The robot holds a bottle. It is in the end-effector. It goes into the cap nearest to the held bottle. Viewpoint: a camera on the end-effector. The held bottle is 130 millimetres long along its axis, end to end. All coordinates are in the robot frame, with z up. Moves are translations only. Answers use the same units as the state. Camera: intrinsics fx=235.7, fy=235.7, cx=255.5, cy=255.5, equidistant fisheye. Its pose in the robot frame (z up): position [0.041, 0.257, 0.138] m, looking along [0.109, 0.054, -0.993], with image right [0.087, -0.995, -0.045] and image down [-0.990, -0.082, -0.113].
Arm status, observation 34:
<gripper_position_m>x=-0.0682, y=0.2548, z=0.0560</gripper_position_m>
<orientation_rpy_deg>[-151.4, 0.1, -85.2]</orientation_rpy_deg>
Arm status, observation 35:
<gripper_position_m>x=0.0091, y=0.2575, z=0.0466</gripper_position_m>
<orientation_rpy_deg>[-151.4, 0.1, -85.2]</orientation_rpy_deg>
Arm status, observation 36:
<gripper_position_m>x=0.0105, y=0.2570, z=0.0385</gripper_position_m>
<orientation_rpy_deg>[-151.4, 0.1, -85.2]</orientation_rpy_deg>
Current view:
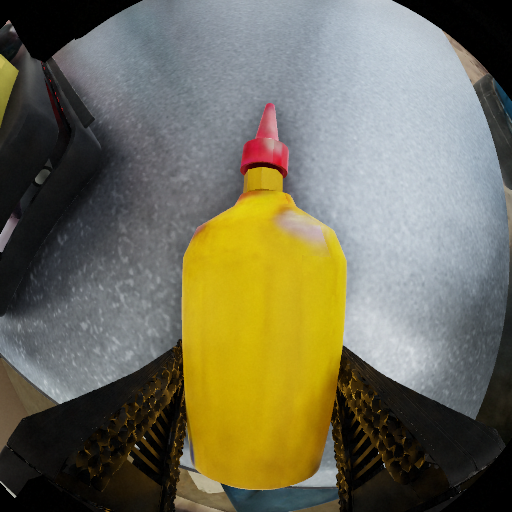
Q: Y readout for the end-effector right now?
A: 0.2570 m
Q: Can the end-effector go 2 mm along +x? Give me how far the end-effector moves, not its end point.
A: x=0.0020, y=0.0000, z=0.0000
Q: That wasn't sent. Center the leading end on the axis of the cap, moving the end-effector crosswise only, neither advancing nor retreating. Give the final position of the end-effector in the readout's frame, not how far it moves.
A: x=0.0105, y=0.2572, z=0.0364
